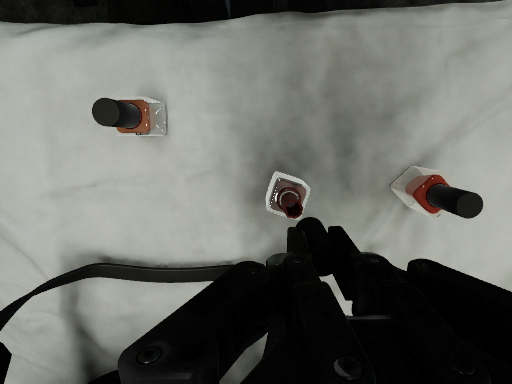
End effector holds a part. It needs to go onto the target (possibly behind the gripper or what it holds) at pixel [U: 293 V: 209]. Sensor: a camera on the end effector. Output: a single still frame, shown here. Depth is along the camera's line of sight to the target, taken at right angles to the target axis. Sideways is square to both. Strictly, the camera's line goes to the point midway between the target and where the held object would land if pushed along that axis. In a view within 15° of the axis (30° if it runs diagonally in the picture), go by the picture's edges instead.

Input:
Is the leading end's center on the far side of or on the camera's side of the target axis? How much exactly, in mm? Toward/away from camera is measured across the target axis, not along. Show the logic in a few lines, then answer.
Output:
Leading end at (309, 230), target at (293, 209)
Gap along the axis ≈ 20.9 mm
Pushed straight on, it lands at (304, 220)
Its miss has a component of 15.0 px away from the camera
Scale that way ≈ 1.52 px/mm
Offset = 15.0 / 1.52 = 9.9 mm
So: 9.9 mm to the far side
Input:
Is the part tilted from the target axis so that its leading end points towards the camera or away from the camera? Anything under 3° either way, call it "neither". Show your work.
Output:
If it were straight, the part would be seen about 19° from end-on
It's seen about 27° from end-on
Its rear end leans 27 - 19 = 8° away from the camera, so its leading end points towards the camera
So: towards
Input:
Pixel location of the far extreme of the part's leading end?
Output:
(315, 241)
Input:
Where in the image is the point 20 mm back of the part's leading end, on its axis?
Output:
(316, 246)
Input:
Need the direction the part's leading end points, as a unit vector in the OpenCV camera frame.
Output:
[-0.03, -0.31, 0.95]
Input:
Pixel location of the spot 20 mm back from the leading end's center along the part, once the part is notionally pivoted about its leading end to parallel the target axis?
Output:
(315, 241)
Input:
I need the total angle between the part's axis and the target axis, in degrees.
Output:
9
